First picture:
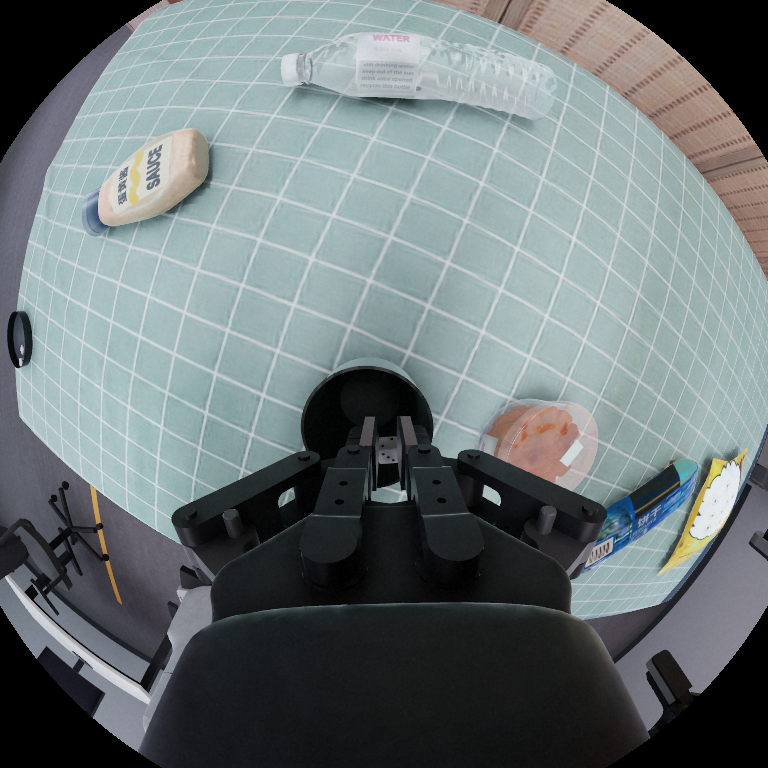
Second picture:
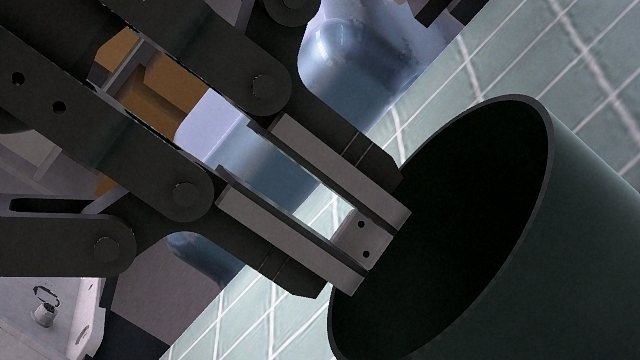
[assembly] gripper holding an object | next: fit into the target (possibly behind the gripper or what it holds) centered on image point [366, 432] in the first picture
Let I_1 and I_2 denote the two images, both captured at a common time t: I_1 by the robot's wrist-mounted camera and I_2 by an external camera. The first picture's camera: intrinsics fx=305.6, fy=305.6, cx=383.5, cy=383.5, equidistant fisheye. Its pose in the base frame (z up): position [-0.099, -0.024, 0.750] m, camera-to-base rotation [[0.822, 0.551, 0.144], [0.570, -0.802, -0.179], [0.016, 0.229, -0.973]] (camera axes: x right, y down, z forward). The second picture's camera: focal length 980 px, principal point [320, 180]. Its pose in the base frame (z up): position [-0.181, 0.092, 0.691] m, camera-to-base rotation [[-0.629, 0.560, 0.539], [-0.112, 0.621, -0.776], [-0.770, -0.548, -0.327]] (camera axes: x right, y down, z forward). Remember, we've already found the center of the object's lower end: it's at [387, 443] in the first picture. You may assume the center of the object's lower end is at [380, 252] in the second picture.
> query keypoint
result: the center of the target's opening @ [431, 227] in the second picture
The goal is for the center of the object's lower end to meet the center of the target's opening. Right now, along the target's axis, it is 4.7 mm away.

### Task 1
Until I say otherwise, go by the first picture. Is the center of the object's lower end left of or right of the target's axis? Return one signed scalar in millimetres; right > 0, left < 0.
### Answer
12.0
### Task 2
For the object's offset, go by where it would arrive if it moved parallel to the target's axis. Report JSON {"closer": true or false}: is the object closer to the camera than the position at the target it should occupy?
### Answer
{"closer": false}
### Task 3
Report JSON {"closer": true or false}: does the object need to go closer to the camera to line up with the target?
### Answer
{"closer": true}
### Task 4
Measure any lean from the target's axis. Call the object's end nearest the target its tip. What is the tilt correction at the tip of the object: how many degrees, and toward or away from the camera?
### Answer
17° away from the camera
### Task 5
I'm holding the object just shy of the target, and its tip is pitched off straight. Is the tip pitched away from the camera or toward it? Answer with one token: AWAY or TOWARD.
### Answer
TOWARD
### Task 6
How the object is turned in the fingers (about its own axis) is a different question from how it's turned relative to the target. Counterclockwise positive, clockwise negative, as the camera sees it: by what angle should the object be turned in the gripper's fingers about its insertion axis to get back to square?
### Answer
-4°
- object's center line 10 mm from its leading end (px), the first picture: [388, 455]
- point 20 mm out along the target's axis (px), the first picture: [365, 447]
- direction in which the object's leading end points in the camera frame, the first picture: [-0.01, -0.51, 0.86]
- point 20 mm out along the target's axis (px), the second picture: [366, 180]
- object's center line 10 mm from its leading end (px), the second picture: [346, 228]
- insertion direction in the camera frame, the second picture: [0.77, 0.55, 0.33]
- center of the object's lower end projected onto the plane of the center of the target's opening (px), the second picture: [394, 263]
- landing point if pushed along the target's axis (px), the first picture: [387, 439]
